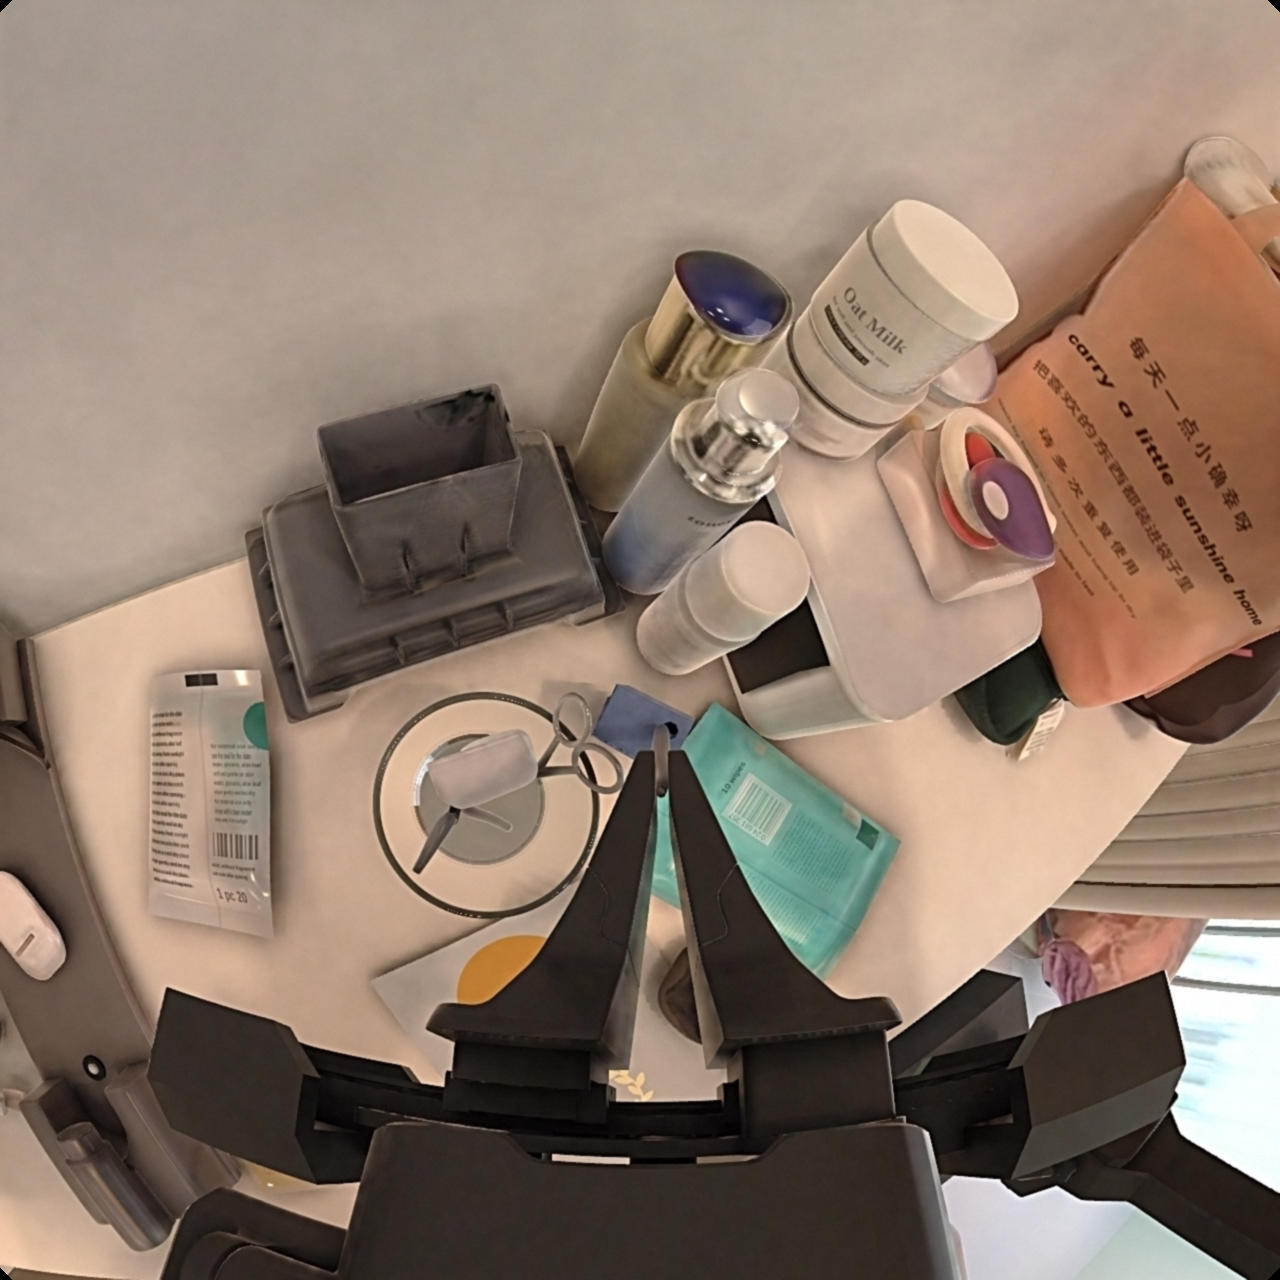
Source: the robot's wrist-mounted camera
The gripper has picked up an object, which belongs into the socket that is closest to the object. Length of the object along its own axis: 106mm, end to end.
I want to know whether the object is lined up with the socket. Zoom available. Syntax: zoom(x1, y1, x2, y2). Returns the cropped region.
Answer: zoom(610, 680, 710, 780)
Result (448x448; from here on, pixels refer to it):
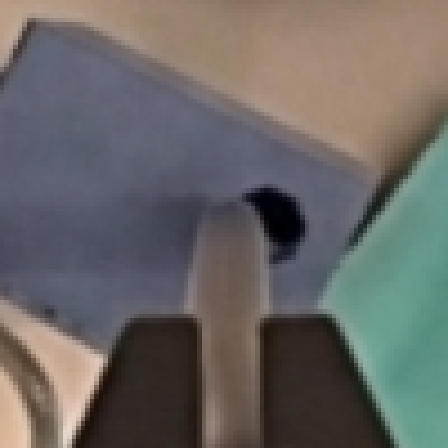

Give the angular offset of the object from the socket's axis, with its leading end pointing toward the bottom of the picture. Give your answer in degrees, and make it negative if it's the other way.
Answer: -4

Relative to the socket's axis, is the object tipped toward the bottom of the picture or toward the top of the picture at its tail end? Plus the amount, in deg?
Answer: 4° down

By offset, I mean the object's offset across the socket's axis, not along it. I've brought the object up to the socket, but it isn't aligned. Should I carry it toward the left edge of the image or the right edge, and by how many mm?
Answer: The right edge, 3 mm

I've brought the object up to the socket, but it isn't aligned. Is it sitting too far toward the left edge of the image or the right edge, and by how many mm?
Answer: The left edge, 3 mm

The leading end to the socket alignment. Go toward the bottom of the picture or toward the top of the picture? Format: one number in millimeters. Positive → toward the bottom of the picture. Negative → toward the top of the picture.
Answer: 0

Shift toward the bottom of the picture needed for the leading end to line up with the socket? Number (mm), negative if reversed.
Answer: 0

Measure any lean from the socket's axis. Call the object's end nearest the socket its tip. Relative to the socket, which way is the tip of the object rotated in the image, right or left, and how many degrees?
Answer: Left, 4 degrees

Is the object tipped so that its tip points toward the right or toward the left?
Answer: Its tip points toward the left.
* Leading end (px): (232, 226)
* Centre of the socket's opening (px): (267, 226)
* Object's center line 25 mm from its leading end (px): (232, 269)
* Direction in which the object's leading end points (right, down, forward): [0.03, 0.01, 1.00]
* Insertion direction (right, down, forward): [0.11, 0.09, 0.99]

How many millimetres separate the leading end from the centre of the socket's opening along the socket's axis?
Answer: Unclear when looking along the axis: probably 0 to 18 mm. A look from the side would settle it.
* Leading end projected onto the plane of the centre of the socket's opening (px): (233, 225)
